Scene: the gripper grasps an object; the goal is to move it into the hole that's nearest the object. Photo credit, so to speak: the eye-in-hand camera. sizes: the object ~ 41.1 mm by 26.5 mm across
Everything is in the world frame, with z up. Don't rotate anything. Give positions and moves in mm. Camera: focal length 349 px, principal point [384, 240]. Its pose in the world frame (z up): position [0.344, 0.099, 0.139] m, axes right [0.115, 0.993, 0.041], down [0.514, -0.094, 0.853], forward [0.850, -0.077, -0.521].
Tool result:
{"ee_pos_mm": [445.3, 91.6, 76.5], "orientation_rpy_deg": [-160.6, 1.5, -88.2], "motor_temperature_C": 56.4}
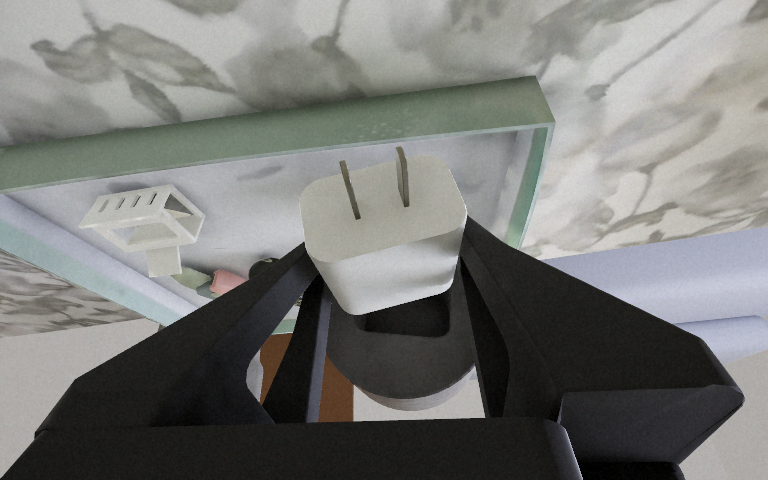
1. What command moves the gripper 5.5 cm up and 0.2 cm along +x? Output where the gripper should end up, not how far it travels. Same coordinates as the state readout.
[447.3, 91.6, 131.5]
